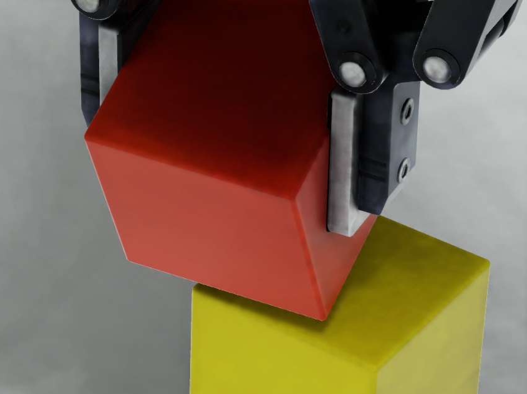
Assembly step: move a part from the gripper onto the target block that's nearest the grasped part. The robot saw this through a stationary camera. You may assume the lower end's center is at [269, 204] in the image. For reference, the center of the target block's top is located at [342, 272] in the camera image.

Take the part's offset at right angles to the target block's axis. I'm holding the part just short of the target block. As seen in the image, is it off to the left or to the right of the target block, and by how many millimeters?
To the left, 17 mm

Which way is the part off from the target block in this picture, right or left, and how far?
Left, 17 mm

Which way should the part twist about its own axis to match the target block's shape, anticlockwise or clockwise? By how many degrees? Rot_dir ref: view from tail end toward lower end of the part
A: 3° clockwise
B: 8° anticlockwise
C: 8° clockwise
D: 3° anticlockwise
C

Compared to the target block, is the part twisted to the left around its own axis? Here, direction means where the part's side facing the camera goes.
no

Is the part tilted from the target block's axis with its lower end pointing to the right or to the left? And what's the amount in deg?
right, 10°

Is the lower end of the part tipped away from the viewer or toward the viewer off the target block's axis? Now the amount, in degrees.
away, 21°

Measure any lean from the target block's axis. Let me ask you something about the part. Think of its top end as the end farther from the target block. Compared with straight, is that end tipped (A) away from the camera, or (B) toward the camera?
B

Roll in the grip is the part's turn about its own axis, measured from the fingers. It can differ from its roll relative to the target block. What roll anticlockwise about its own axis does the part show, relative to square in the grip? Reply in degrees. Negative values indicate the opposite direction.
1

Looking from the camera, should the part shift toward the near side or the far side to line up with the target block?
Near side

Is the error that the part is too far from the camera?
Yes

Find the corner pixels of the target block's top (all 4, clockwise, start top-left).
[188, 286], [311, 183], [493, 259], [375, 369]

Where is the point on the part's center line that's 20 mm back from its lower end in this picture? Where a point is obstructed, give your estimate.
[256, 154]

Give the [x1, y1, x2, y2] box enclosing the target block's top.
[188, 183, 493, 369]

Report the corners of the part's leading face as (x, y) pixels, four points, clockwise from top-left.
[217, 92], [413, 147], [325, 323], [125, 262]

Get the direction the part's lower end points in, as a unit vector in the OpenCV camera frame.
[0.19, 0.53, 0.83]

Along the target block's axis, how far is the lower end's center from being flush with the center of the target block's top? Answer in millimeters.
15 mm

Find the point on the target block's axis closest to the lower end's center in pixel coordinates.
[345, 220]

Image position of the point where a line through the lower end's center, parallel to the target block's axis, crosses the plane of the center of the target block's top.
[267, 256]
